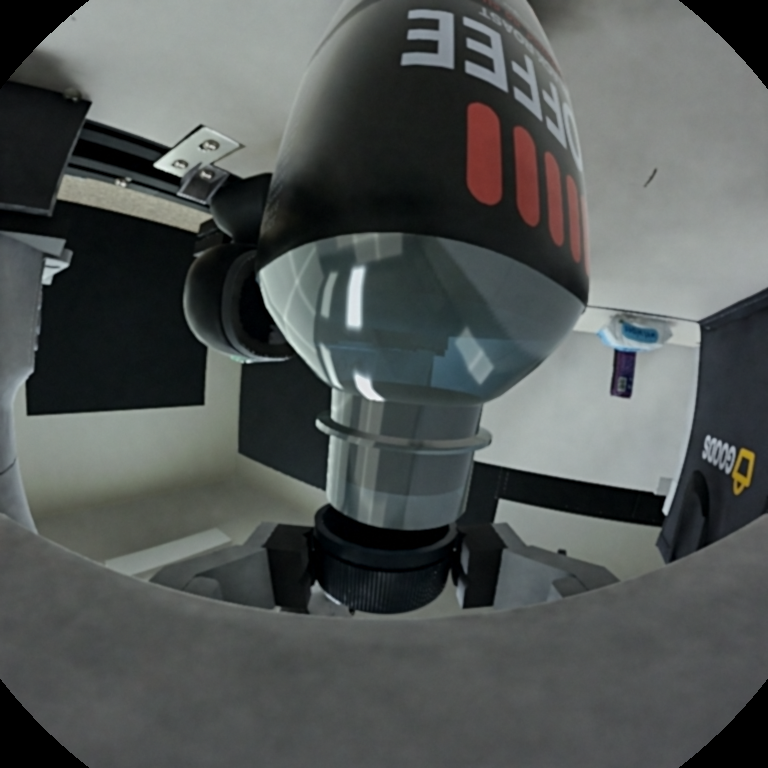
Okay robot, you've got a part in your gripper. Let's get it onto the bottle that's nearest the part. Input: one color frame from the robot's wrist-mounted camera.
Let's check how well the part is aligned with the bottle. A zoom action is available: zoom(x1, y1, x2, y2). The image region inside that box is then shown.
zoom(280, 390, 530, 640)
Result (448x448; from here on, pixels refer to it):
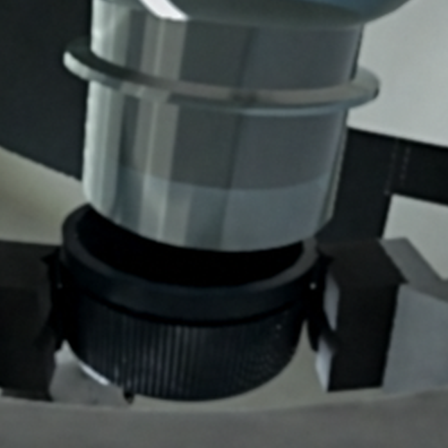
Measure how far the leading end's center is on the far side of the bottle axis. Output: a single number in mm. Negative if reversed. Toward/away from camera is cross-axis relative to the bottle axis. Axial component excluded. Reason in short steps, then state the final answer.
Leading end at (190, 232), bottle at (208, 189)
Gap along the axis ≈ 11.7 mm
Pushed straight on, it lands at (198, 163)
Its miss has a component of 25.5 px further from the camera
Scale that way ≈ 2.68 px/mm
Offset = 25.5 / 2.68 = 9.5 mm
Answer: 9.5
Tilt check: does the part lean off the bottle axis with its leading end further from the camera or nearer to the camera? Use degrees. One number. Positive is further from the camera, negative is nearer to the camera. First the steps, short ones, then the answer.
Leading end at (190, 232)
10 mm back along its center line: (184, 288)
If it were straight, that would be at (183, 286)
The difference has a component of 2.2 px nearer to the camera
At about 3.32 px/mm, that's 2.2 / 3.32 = 0.7 mm
Its rear end leans asin(0.7 / 10) = 4° that way, so its leading end points further from the camera
Answer: 4
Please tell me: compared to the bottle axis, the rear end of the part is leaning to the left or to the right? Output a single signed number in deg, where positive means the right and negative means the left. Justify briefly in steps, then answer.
Leading end at (190, 232)
10 mm back along its center line: (184, 288)
If it were straight, that would be at (183, 286)
The difference has a component of 1.7 px to the right
At about 6.36 px/mm, that's 1.7 / 6.36 = 0.3 mm
Its rear end leans asin(0.3 / 10) = 2° that way, so its leading end points to the left
Answer: 2
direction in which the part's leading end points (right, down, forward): [0.08, -1.00, -0.01]
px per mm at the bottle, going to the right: 7.6
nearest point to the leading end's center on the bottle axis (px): (198, 265)
